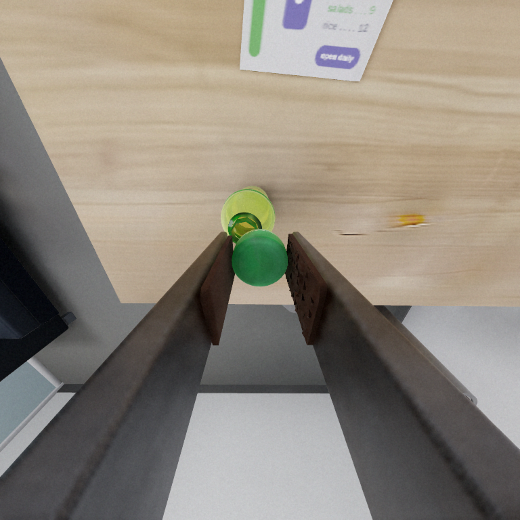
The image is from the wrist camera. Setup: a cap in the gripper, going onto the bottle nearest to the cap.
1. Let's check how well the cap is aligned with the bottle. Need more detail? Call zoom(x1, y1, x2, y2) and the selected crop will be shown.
zoom(180, 170, 300, 290)
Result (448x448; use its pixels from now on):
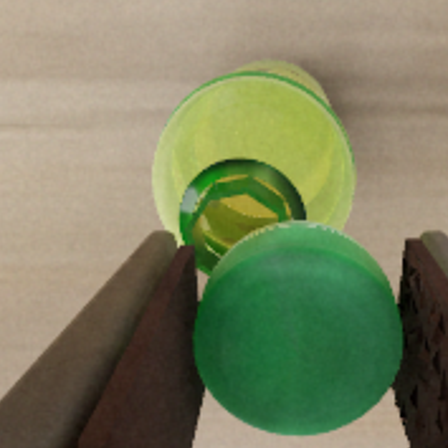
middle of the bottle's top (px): [238, 240]
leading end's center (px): [297, 309]
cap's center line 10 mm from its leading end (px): [298, 337]
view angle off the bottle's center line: 18°
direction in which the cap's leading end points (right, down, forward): [-0.01, -0.44, 0.90]
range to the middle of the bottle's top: 13.8 cm
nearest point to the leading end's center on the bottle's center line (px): [213, 326]
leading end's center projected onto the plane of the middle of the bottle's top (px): [297, 228]
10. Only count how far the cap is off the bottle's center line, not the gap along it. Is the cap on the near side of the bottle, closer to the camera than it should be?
Yes
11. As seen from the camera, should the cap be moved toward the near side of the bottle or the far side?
far
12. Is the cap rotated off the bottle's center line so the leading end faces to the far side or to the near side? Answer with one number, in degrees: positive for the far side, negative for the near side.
1
